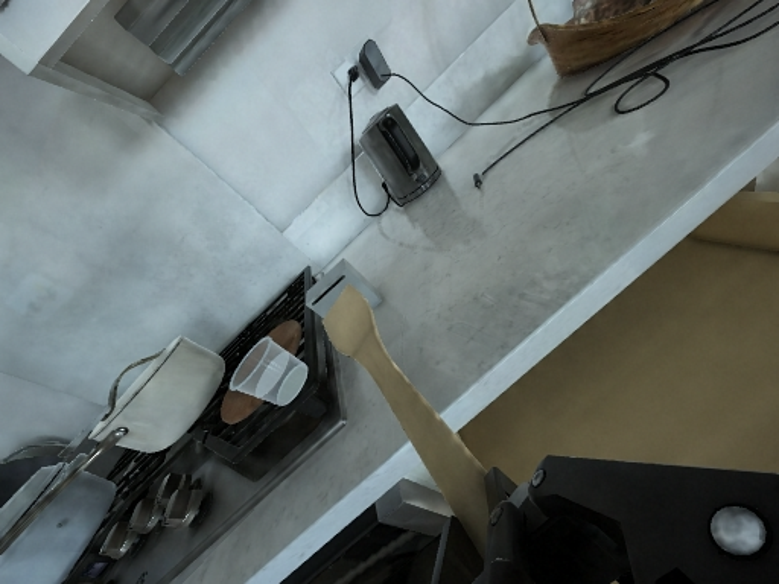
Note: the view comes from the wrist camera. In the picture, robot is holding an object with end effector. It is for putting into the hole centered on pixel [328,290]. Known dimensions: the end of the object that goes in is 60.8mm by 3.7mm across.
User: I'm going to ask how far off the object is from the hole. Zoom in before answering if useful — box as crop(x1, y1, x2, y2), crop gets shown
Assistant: crop(200, 210, 500, 510)
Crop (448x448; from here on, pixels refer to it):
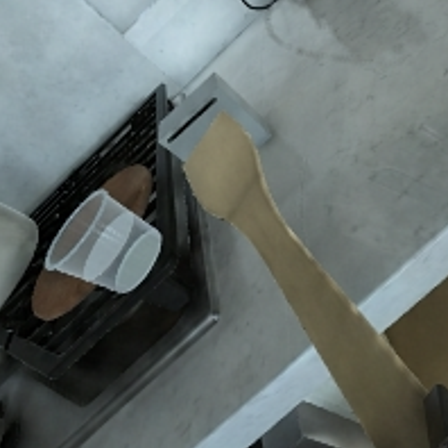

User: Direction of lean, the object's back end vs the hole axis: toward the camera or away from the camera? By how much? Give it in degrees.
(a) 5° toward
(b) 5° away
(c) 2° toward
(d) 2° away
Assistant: a

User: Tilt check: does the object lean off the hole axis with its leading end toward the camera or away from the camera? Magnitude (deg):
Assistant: Away, 5°

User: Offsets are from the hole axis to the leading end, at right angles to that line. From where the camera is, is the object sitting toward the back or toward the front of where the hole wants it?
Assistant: front

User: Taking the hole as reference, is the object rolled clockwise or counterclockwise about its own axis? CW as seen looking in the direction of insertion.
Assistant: Counterclockwise

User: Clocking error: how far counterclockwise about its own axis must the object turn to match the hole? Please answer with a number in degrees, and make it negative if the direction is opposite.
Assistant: -9

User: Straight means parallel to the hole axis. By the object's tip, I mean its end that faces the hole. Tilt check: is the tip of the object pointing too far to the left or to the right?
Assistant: left

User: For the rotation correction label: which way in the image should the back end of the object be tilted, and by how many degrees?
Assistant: Left, 13°

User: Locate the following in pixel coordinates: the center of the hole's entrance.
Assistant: [191, 120]

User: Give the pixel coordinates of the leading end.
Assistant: [202, 138]

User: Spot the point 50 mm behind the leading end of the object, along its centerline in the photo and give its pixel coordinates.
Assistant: [221, 164]

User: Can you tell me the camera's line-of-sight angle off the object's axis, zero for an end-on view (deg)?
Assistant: 28°

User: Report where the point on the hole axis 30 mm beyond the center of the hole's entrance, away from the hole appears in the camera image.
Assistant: [192, 134]

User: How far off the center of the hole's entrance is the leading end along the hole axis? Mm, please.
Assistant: Can't tell exactly at this size: roughly 65 to 106 mm. A closer look would settle it.

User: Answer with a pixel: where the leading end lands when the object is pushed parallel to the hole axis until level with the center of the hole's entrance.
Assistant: [198, 100]

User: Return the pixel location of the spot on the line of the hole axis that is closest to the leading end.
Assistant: [194, 161]
